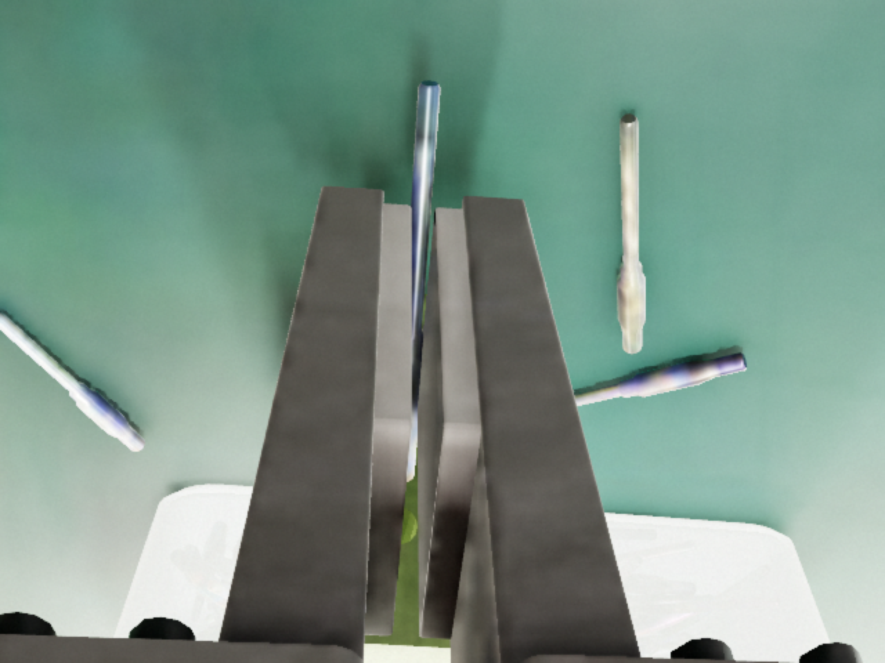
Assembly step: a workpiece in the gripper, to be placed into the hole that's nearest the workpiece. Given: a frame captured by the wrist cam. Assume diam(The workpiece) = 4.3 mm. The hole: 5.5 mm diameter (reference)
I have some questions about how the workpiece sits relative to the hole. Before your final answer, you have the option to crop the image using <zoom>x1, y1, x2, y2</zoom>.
<zoom>180, 220, 510, 550</zoom>
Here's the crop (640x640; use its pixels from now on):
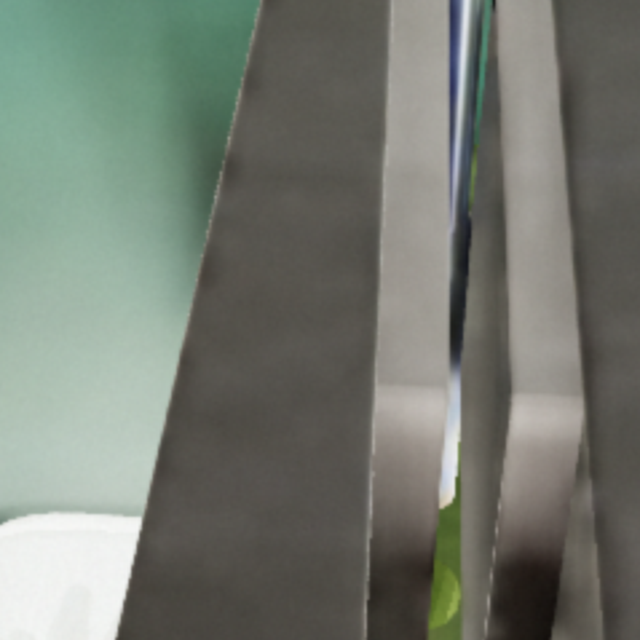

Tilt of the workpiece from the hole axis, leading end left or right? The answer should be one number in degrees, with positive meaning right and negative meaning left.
7

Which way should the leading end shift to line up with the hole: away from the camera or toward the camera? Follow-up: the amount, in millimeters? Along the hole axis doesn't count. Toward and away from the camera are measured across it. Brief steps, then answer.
Leading end at (429, 498), hole at (421, 592)
Gap along the axis ≈ 11.2 mm
Pushed straight in, it lands at (414, 566)
Its miss has a component of 23.9 px away from the camera
Scale that way ≈ 13.39 px/mm
Offset = 23.9 / 13.39 = 1.8 mm
Final answer: 1.8 mm toward

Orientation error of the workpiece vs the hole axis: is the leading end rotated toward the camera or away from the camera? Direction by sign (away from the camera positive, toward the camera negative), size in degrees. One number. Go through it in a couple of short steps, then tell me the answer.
If it were straight, the workpiece would be seen about 26° from end-on
It's seen about 50° from end-on
Its tail end leans 50 - 26 = 24° away from the camera, so its leading end points toward the camera
Final answer: -24
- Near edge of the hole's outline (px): (413, 629)
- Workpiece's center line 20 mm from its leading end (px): (448, 240)
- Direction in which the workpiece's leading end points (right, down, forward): [-0.08, 0.85, 0.52]
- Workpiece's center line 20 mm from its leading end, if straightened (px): (463, 349)
